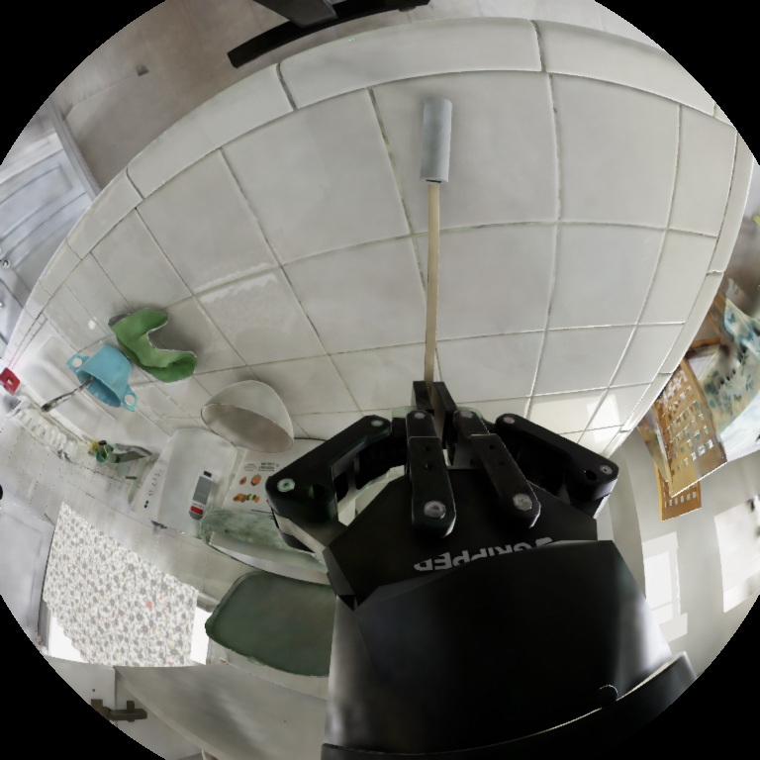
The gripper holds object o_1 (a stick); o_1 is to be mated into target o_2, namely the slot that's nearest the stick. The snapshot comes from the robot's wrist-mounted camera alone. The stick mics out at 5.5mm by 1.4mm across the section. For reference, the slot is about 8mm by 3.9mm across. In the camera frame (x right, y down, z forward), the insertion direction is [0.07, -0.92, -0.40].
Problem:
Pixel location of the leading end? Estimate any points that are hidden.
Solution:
[433, 184]
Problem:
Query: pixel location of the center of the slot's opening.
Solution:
[433, 181]
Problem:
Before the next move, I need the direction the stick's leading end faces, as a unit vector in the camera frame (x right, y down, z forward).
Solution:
[0.00, -0.94, -0.35]
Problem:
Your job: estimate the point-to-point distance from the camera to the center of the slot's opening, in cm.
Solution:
17.0 cm
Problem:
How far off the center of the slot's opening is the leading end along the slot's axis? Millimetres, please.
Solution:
3.1 mm
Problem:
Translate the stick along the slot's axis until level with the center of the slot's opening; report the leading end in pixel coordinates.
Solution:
[433, 179]
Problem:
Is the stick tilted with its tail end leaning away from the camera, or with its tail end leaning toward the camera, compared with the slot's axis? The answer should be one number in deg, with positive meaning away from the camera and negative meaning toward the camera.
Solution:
-2.1
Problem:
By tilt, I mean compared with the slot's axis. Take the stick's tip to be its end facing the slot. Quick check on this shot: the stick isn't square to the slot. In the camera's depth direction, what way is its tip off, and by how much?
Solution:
Away from the camera, 2.1°
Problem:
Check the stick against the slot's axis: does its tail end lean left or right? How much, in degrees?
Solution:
Right, 4.4°
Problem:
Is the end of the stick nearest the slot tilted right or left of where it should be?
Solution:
left
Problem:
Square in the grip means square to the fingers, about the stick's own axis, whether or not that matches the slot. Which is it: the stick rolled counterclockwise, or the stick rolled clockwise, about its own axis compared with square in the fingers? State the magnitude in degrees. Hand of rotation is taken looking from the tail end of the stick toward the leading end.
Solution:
Hard to tell from this view: probably between 25.0° clockwise and 19.0° counterclockwise. A closer look or another angle would help.
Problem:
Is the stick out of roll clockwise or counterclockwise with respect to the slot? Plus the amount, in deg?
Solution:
Hard to tell from this view: probably between 19.0° clockwise and 24.0° counterclockwise. I'd look again from closer, or from another side.
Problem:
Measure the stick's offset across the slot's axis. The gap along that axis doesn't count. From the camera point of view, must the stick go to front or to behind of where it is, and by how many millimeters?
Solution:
To behind, 3.6 mm
